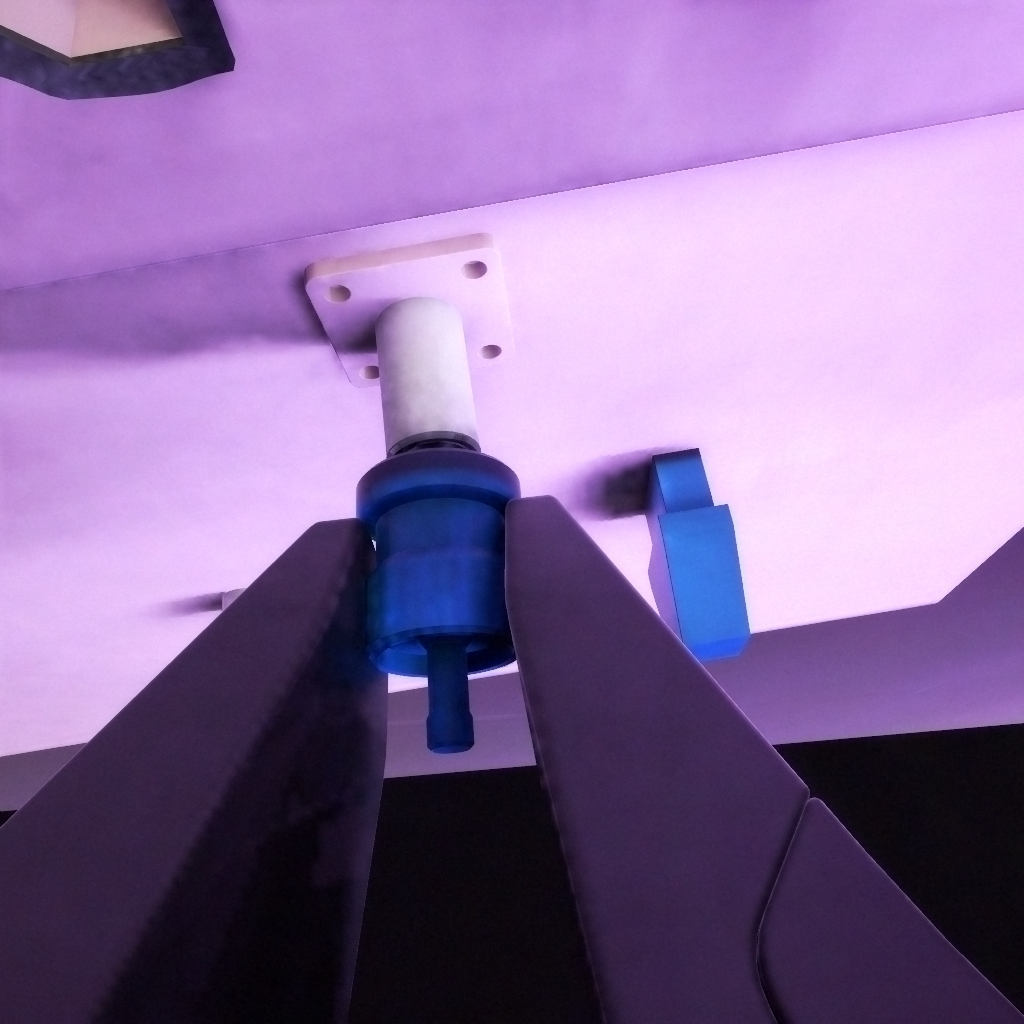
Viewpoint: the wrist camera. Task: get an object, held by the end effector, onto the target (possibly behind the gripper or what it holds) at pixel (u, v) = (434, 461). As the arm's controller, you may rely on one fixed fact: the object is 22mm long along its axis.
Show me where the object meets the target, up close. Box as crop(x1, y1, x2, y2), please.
crop(160, 330, 670, 840)
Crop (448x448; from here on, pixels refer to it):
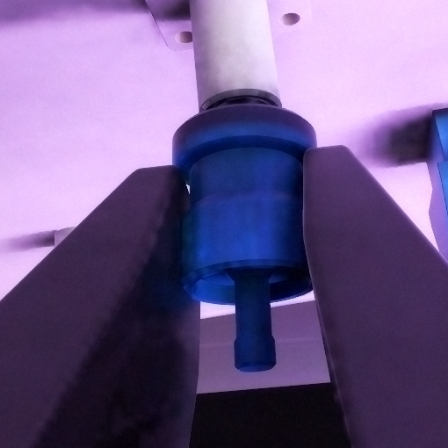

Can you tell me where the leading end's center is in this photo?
(244, 137)

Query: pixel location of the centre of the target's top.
(241, 115)

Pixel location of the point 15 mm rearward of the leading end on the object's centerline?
(251, 289)

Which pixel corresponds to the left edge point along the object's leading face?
(172, 141)

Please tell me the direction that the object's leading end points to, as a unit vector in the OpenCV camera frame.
[-0.08, -0.90, 0.44]

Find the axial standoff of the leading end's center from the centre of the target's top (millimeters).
3.5

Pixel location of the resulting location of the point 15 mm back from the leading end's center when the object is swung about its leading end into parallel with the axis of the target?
(262, 288)

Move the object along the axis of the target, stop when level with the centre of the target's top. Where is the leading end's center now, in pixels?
(241, 106)

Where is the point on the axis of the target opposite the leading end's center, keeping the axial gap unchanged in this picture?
(244, 146)

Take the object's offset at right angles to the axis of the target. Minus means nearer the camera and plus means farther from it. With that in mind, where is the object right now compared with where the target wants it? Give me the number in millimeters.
-1.8 mm

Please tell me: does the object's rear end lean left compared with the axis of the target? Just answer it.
Yes

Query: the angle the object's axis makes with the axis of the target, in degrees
4
